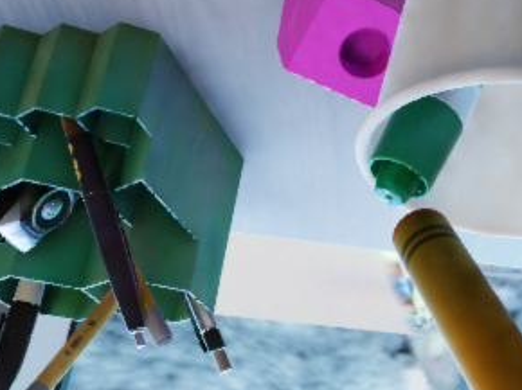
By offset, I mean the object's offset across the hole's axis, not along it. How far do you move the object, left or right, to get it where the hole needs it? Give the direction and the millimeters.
7.0 mm right
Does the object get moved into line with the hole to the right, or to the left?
right
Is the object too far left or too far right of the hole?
left
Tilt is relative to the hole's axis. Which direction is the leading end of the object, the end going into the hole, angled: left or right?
left
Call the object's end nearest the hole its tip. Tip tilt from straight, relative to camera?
2° away from the camera.
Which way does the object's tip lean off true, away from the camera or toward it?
Away
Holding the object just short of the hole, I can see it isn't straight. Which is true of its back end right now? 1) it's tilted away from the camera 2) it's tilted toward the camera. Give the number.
2
